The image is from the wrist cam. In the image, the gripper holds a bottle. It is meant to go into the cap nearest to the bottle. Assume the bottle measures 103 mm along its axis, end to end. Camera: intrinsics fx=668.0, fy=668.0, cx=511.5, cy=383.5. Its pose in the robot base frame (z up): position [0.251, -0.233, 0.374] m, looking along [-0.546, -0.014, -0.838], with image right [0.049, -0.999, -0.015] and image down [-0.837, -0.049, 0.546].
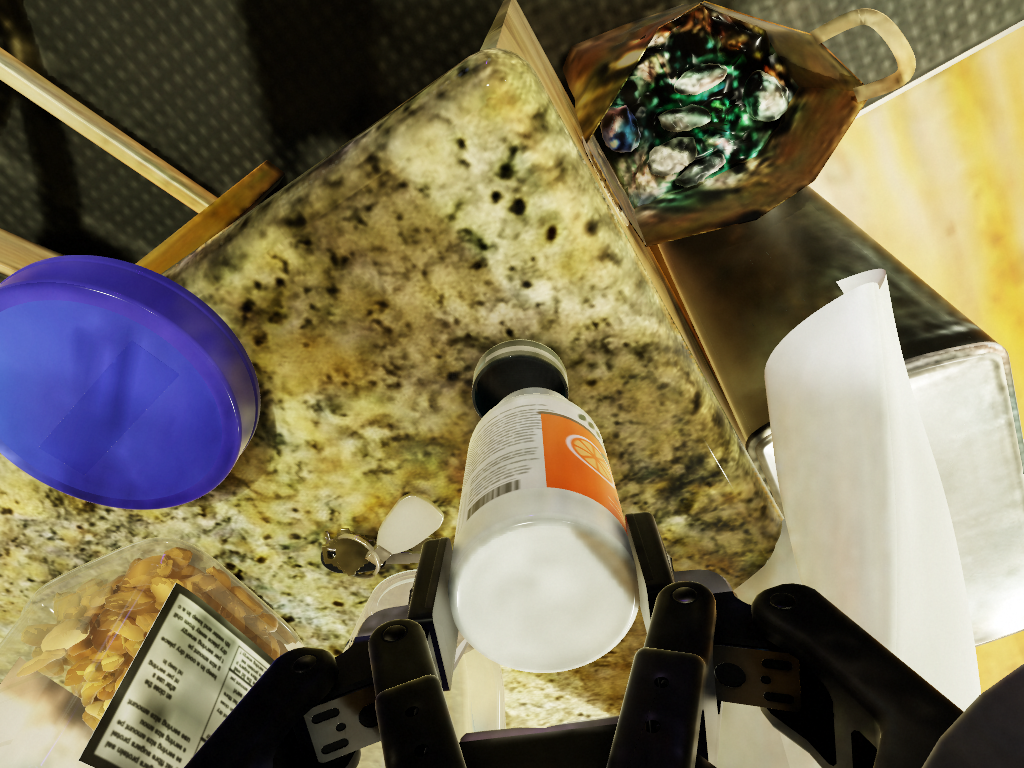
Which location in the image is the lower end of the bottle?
(534, 430)

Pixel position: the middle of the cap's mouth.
(520, 396)

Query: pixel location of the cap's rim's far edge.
(520, 433)

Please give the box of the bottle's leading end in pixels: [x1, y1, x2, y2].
[488, 387, 580, 470]

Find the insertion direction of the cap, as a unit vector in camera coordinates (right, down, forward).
[0.02, -0.55, 0.84]

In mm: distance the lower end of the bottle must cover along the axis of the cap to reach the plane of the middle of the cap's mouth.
12.0 mm

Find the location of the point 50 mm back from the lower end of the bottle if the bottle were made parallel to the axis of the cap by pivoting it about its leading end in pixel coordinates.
(536, 519)

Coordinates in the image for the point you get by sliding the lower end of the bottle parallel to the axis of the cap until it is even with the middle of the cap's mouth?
(534, 412)

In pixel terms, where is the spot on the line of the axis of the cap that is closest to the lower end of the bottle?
(520, 414)

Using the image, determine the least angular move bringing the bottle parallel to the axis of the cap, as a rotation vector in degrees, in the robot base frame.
[0, -12, 0]

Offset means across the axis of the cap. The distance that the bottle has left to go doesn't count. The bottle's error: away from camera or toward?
Away from the camera.

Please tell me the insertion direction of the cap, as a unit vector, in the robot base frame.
[0.00, 0.00, -1.00]

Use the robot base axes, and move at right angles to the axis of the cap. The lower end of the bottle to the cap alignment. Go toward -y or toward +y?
+y

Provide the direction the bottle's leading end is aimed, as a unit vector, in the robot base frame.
[-0.21, 0.00, -0.98]

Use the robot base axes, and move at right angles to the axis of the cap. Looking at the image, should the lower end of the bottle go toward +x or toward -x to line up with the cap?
+x

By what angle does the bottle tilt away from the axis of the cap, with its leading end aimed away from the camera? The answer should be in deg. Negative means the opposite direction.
11.9
